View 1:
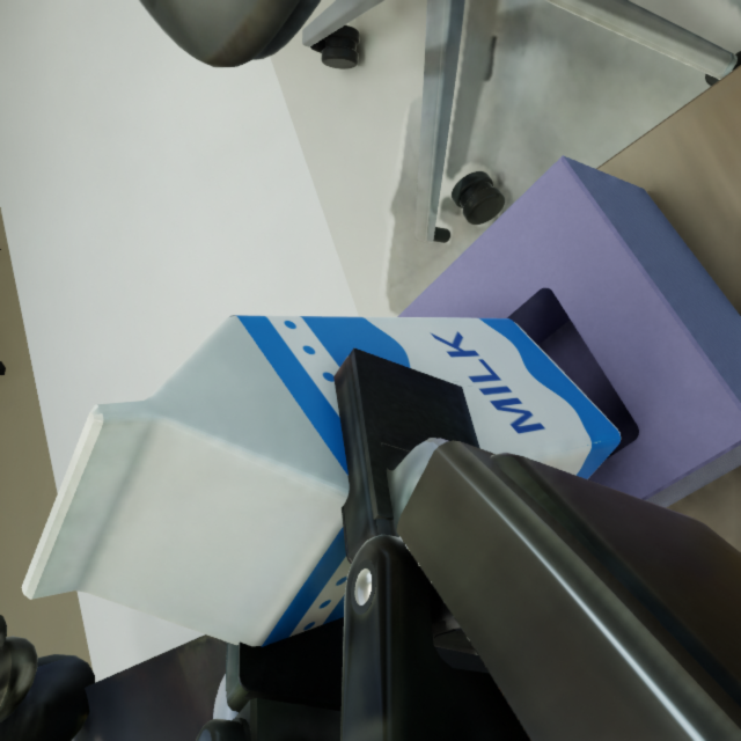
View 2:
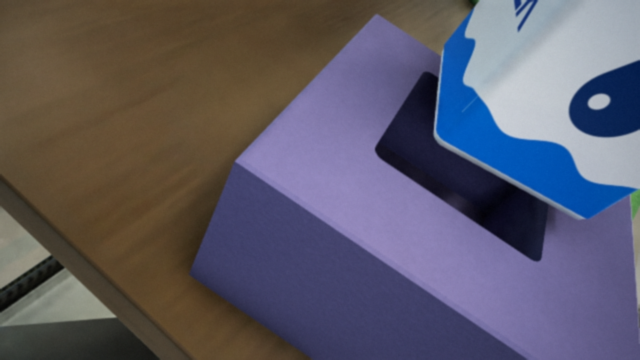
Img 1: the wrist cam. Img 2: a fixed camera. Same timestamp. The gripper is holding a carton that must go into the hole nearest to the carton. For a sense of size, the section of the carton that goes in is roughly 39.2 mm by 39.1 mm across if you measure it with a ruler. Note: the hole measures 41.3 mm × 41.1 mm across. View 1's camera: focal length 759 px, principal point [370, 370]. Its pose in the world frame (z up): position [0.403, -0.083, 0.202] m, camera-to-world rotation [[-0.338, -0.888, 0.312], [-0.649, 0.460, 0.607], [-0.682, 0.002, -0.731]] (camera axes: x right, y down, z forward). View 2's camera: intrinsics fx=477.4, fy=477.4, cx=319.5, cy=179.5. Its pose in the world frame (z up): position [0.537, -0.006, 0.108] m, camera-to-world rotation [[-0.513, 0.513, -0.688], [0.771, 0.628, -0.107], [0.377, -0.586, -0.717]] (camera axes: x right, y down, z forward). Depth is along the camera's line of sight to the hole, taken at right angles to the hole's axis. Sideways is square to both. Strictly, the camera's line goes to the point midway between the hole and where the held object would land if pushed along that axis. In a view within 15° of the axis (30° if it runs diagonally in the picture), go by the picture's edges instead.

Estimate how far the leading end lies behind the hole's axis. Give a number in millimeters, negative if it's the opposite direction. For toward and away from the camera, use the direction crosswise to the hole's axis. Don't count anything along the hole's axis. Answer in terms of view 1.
-0.9

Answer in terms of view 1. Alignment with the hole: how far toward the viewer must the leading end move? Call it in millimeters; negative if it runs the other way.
-0.9
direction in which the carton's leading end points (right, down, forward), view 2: [-0.43, 0.56, 0.71]
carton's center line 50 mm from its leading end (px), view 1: [364, 459]
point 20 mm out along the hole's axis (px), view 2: [534, 92]
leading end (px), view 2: [501, 130]

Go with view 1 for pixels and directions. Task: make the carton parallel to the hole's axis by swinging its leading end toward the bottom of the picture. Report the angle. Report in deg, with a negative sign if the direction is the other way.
2

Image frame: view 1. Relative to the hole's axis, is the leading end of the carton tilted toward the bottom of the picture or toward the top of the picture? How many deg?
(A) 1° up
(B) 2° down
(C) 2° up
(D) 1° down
C
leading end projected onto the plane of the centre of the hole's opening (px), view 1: [533, 431]
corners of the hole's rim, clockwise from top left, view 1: [432, 382], [547, 283], [645, 435], [508, 523]

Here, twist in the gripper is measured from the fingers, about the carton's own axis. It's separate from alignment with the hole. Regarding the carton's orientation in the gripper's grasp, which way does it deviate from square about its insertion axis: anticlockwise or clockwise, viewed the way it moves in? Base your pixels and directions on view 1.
Anticlockwise

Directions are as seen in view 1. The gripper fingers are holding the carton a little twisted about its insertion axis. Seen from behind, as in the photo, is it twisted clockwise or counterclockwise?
Counterclockwise
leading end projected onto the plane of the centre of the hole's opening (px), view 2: [486, 145]
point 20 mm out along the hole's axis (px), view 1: [478, 409]

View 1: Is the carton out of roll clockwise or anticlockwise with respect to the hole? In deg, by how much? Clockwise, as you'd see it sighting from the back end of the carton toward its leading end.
anticlockwise, 13°

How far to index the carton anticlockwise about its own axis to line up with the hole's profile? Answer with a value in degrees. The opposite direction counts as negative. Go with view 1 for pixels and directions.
-13
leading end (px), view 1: [521, 432]
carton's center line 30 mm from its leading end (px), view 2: [611, 30]
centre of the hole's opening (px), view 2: [474, 153]
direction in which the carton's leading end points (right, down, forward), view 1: [0.71, -0.04, 0.70]

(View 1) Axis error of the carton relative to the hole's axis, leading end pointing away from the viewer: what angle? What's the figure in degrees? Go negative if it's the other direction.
-3

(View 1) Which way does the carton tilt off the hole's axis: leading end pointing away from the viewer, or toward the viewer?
toward
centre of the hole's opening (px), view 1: [527, 405]

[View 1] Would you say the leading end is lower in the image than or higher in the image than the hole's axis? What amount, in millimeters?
lower, 6.1 mm

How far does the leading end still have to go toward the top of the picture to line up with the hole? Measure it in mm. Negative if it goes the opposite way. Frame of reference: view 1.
6.1
